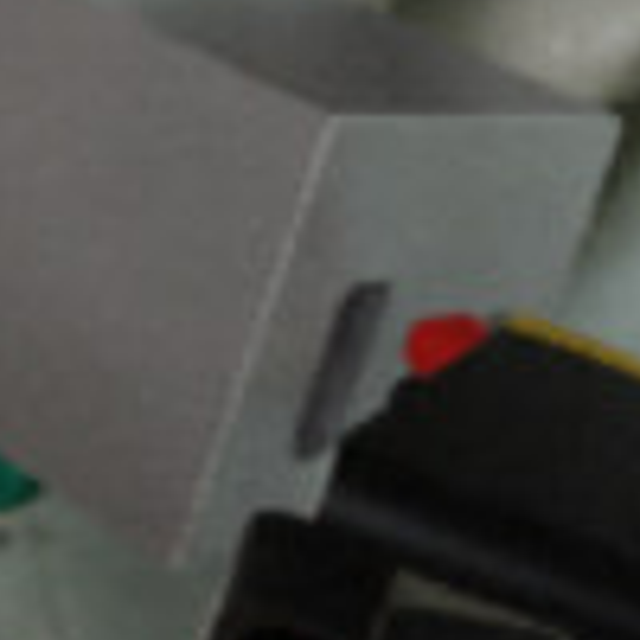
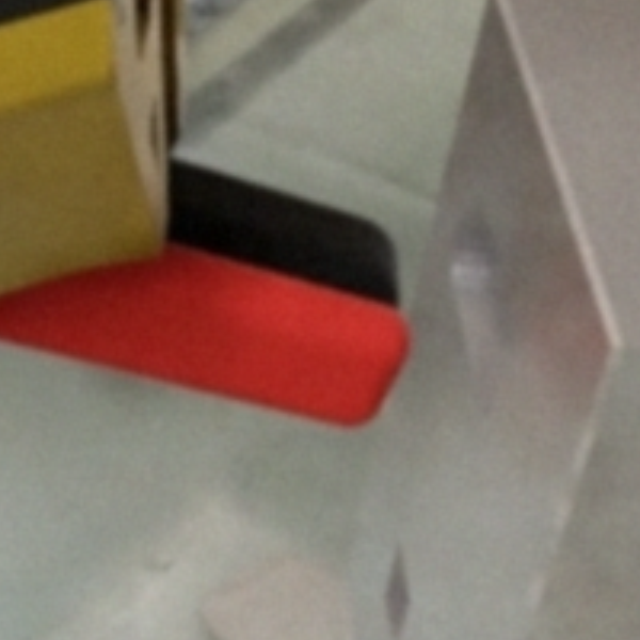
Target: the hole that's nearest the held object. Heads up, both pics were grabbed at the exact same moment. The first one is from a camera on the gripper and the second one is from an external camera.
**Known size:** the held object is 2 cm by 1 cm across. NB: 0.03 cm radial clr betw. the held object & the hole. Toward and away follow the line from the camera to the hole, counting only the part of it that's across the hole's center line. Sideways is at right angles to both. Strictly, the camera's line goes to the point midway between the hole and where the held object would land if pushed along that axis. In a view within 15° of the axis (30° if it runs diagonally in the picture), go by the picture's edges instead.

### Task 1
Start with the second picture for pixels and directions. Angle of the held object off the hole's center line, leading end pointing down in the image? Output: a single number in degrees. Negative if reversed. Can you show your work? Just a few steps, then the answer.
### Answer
Leading end at (392, 328)
10 mm back along its center line: (266, 292)
If it were straight, that would be at (258, 324)
The difference has a component of 32.8 px up in the image
At about 12.96 px/mm, that's 32.8 / 12.96 = 2.5 mm
Its rear end leans asin(2.5 / 10) = 14° that way, so its leading end points down in the image
So: 14
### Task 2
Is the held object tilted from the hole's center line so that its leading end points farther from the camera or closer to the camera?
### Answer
Farther
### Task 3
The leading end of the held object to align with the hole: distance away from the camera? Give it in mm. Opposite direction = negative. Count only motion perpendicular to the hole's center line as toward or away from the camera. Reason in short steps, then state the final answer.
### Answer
The second picture: leading end at (392, 328), hole at (479, 294)
The first picture: leading end at (407, 384), hole at (339, 372)
Let g be the gap along the axis, d the offset away from the second picture's camera, and s the offset downward in the second picture
s ≈ 2.9 mm
In the second picture it looks 6.6 mm out along the axis: 0.97 g + 0.25 d = 6.6
In the first picture it looks -2.3 mm across the axis (down is positive): 0.51 d - 0.86 s = -2.3
Solving: g = 6.7 mm, d = 0.4 mm
So: -0.4
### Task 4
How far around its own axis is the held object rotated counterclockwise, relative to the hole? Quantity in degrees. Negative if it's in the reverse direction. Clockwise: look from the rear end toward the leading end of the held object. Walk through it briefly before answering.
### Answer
Across its leading end, its midline runs from (368, 374) to (416, 280)
Matched to the hole, that would run from (368, 370) to (416, 284)
So it's rolled about 6° counterclockwise
So: 6
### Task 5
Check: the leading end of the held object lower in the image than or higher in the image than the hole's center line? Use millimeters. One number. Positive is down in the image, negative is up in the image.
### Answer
2.9
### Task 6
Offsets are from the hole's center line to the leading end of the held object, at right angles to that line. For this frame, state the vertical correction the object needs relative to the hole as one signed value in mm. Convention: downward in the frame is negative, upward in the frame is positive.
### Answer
+2.9 mm
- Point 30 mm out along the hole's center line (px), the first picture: (584, 511)
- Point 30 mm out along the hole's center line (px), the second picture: (66, 279)
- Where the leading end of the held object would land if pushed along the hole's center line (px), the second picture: (475, 330)
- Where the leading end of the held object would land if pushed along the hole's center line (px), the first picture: (356, 356)
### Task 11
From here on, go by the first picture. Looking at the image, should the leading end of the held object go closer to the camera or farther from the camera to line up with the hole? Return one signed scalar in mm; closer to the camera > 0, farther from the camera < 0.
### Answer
1.9
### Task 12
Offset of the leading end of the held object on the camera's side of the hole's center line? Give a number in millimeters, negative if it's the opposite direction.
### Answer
-1.9
